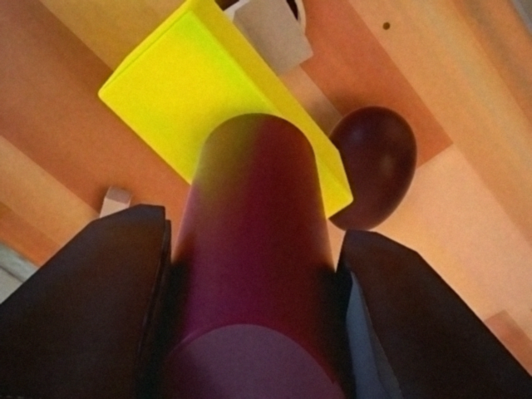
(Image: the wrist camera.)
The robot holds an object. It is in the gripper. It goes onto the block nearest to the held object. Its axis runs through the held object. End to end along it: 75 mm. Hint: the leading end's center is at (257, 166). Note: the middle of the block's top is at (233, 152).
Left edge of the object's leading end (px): (198, 163)
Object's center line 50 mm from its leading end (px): (250, 326)
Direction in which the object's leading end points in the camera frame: [0.01, -0.52, 0.85]
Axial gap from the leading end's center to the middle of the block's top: 3.4 mm
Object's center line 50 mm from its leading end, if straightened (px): (256, 325)
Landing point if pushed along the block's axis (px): (257, 159)
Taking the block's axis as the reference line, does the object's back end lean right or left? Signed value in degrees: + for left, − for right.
1
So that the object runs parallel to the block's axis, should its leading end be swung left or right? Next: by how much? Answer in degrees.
Left, 1°
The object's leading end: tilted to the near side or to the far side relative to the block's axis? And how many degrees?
0°
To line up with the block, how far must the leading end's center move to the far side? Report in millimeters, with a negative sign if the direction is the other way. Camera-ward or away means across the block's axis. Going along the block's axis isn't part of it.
-1.7
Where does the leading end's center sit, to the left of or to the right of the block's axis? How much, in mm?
Right, 5.6 mm
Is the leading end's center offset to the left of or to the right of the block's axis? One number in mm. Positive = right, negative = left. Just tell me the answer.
5.6
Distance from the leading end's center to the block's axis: 5.9 mm
